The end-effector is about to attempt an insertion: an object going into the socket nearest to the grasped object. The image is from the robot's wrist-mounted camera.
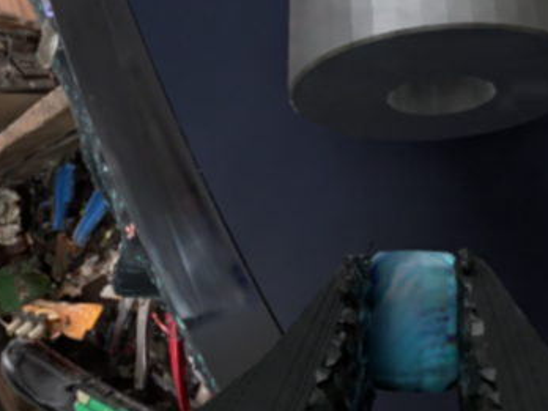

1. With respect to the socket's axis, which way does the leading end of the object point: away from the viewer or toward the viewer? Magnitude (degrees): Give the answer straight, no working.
0°
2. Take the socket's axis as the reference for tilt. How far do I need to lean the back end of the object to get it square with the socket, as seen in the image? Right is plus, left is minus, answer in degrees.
5°
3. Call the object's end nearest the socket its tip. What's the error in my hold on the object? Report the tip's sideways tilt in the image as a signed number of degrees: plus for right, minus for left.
5°
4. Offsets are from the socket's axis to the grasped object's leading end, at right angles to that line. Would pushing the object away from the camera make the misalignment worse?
No
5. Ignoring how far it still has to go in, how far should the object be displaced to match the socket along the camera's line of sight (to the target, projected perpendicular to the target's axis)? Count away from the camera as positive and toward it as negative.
+7.9 mm
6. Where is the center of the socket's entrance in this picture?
(441, 96)
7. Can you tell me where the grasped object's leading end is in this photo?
(415, 254)
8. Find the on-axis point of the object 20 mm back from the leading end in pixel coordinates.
(413, 376)
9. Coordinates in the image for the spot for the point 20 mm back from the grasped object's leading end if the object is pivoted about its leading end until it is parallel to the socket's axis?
(424, 375)
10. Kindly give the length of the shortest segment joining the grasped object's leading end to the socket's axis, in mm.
10.5 mm
